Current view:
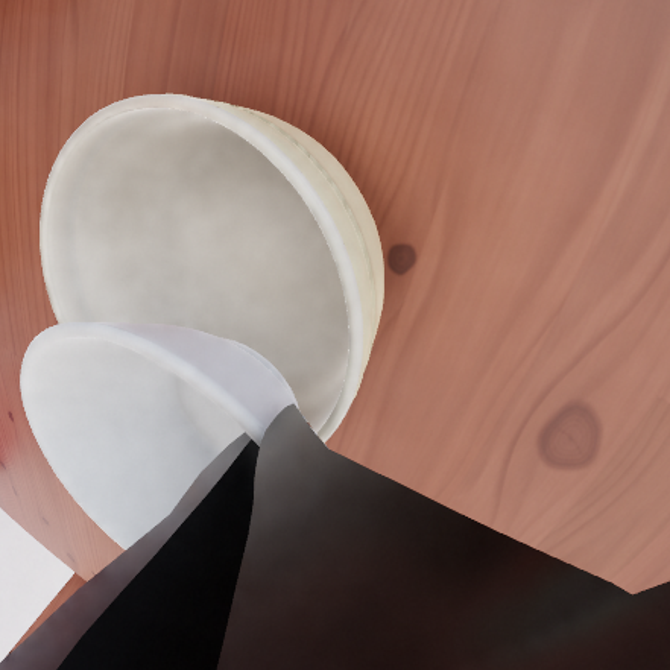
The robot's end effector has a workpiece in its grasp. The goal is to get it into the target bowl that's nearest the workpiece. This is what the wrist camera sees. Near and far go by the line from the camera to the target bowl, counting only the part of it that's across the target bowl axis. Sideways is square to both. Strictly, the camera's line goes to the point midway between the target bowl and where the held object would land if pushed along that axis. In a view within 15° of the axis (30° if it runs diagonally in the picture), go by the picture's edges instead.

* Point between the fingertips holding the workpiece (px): [280, 426]
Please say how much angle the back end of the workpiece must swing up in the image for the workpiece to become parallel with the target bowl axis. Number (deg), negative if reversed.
4
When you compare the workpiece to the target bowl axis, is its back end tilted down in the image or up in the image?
Down
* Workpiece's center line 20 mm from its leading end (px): [194, 445]
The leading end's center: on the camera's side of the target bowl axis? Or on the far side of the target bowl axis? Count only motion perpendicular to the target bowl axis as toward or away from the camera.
Camera's side
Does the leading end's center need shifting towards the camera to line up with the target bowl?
No
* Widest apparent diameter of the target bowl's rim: 384 px
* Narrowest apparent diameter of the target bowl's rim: 271 px
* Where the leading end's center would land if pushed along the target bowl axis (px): [238, 395]
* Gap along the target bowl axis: 2 mm
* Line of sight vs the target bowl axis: 49 degrees
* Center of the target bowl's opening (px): [165, 307]
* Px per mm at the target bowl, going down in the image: 3.5
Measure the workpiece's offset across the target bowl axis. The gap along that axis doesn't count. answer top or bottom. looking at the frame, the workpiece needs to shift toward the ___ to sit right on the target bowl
top
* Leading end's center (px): [234, 399]
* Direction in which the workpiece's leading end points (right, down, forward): [0.42, -0.54, 0.73]
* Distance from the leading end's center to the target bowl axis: 32 mm
